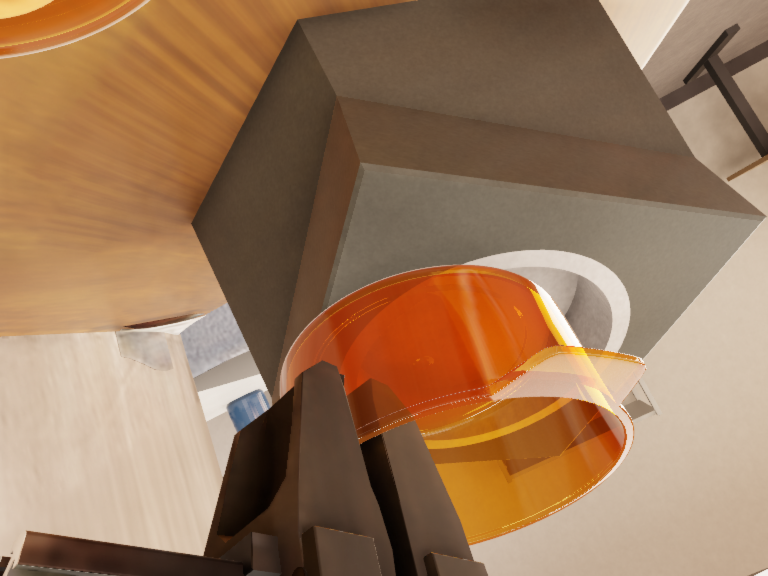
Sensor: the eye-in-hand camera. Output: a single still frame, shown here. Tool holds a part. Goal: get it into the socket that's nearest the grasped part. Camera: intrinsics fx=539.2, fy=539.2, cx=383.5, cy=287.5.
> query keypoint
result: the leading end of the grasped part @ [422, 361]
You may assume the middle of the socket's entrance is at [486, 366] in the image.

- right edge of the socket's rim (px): [612, 319]
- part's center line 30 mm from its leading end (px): [451, 458]
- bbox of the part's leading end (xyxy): [282, 260, 554, 433]
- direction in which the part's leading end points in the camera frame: [-0.19, -0.71, 0.68]
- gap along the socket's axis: 3.7 mm
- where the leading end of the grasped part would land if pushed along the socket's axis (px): [418, 351]
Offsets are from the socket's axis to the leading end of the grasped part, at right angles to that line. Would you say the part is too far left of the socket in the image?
Yes
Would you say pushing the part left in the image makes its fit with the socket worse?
Yes
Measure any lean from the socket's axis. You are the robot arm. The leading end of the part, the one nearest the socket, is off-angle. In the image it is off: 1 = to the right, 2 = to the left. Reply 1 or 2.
1
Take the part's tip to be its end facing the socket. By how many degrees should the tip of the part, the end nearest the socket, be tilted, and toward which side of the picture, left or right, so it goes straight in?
2° to the left
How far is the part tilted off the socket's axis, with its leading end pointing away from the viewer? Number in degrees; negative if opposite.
-2
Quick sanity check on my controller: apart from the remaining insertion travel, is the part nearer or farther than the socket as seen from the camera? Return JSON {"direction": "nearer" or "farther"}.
{"direction": "nearer"}
